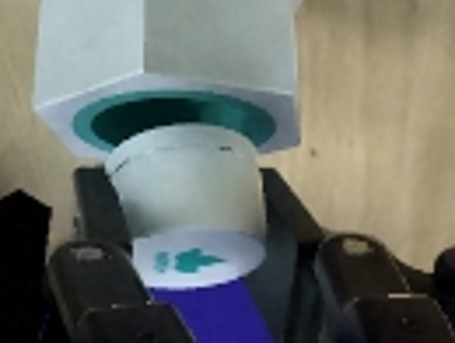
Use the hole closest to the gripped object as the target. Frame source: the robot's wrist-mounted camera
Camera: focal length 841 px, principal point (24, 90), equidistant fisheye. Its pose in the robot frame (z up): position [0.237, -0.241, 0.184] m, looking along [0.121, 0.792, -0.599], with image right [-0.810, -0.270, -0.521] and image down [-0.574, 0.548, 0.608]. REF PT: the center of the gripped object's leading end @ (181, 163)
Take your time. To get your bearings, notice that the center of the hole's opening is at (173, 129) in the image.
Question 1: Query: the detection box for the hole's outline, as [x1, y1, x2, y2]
[90, 97, 256, 155]
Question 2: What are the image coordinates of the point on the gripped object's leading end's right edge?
(257, 157)
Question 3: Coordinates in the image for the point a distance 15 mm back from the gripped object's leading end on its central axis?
(187, 233)
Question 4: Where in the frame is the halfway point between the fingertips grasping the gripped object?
(172, 211)
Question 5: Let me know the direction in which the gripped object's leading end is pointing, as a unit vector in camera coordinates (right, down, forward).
[0.02, -0.83, 0.55]
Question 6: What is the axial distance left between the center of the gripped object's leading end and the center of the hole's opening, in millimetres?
8
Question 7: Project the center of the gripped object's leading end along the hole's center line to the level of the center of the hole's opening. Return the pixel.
(182, 124)
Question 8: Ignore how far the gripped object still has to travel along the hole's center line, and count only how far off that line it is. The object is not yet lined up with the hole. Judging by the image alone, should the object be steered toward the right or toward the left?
Toward the left
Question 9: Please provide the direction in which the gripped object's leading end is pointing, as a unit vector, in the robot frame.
[0.53, -0.02, -0.85]
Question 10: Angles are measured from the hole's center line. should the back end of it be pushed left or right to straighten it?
left
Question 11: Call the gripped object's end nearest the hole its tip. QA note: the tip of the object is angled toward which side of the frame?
Left
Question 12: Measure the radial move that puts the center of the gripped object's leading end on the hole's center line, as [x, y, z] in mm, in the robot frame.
[0.7, 3.2, -0.4]
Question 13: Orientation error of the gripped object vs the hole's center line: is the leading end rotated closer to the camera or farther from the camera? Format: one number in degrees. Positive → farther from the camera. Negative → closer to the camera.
11
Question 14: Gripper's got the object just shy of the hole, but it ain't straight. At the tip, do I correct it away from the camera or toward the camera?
Toward
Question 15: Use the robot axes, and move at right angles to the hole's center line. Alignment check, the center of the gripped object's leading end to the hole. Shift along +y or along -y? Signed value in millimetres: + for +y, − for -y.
3
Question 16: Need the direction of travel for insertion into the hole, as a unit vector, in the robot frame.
[0.51, -0.23, -0.83]
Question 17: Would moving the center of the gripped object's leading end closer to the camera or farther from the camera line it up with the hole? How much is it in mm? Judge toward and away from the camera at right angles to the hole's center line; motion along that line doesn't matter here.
3 mm farther
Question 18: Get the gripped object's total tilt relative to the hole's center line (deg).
12
